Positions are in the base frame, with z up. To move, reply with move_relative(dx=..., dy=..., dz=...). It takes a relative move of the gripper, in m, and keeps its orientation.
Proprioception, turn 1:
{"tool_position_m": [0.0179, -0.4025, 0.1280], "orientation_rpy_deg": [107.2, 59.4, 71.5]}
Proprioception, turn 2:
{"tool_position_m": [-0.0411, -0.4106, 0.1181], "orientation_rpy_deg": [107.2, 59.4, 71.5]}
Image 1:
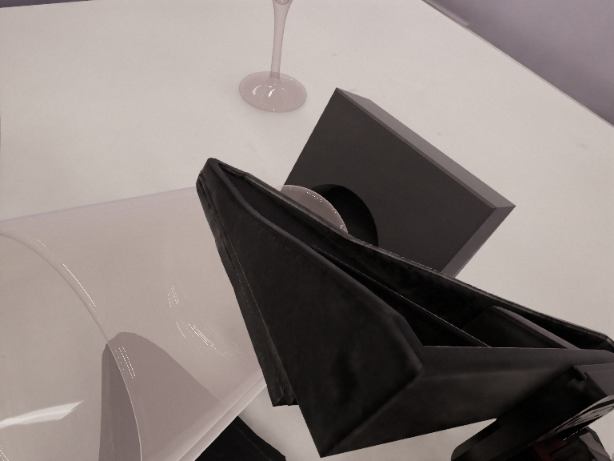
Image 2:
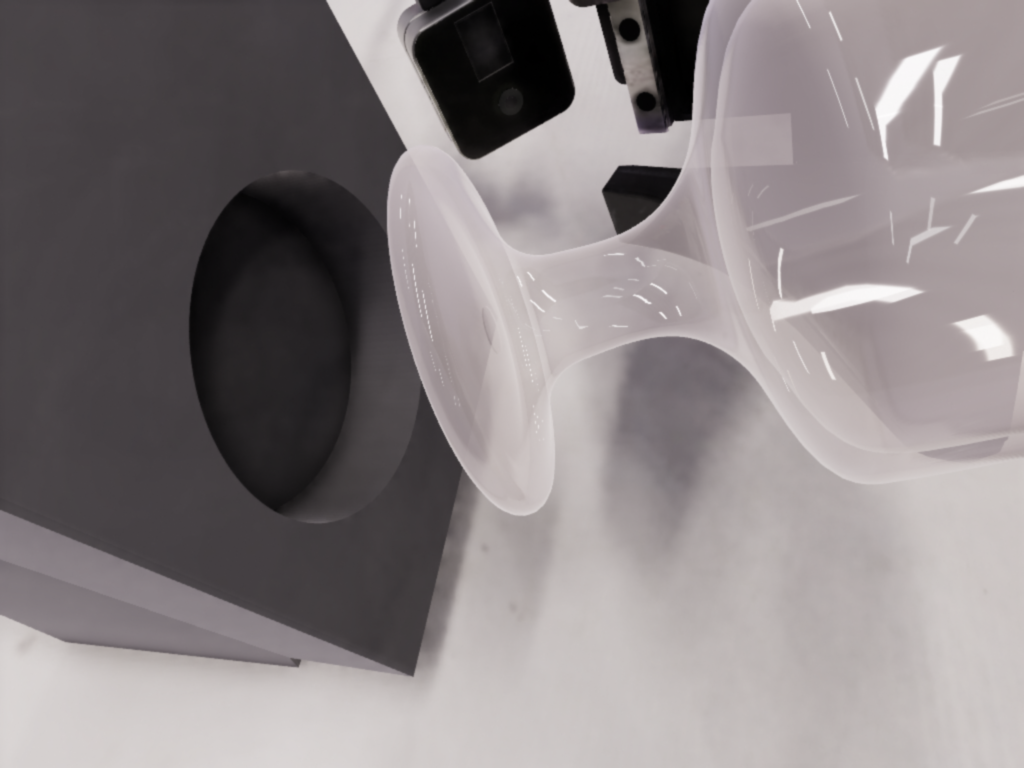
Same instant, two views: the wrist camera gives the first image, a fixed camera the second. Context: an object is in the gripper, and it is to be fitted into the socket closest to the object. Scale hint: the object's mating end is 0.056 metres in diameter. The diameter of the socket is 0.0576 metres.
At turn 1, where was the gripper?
[0.0179, -0.4025, 0.1280]
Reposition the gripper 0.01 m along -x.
move_relative(dx=-0.0100, dy=0.0000, dz=0.0000)
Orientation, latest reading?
[107.2, 59.4, 71.5]
